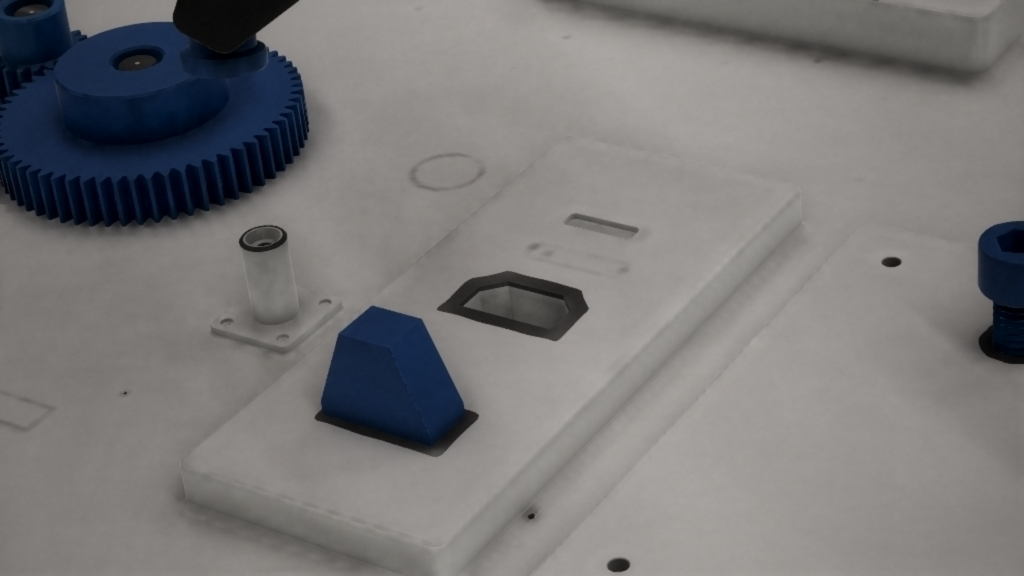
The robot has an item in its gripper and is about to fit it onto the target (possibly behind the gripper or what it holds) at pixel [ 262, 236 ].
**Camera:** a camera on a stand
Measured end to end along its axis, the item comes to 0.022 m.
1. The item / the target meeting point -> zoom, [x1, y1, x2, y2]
[50, 30, 420, 400]
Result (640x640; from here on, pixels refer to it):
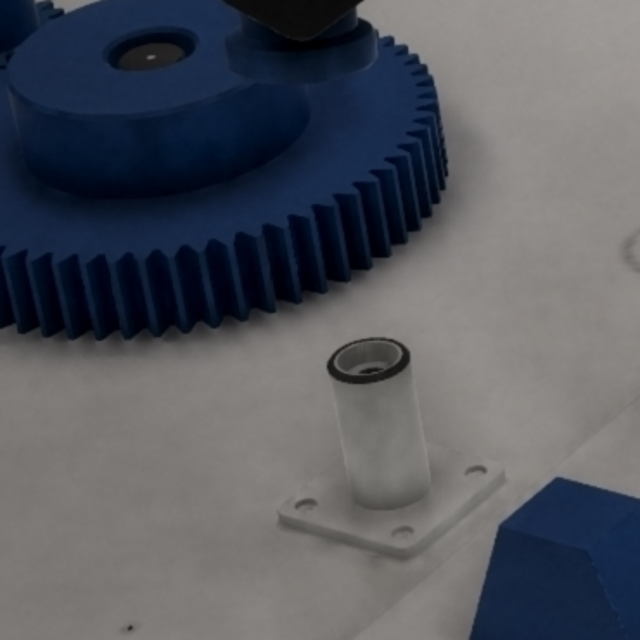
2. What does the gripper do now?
Tilt the item's top 5.6° to the left and 9.8° toward the viewer, pivoting on its lower end. Shift the item 1 mm to the right and 8 mm toward the viewer. Then slide it straight on.
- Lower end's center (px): [302, 65]
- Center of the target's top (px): [368, 357]
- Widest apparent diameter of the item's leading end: 151 px
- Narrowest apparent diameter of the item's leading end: 40 px
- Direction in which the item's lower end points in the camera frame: [0.03, 0.93, 0.36]
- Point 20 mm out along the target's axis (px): [336, 181]
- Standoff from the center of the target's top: 29 mm
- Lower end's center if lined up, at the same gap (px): [320, 97]
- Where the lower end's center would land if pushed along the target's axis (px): [349, 322]
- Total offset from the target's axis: 8 mm
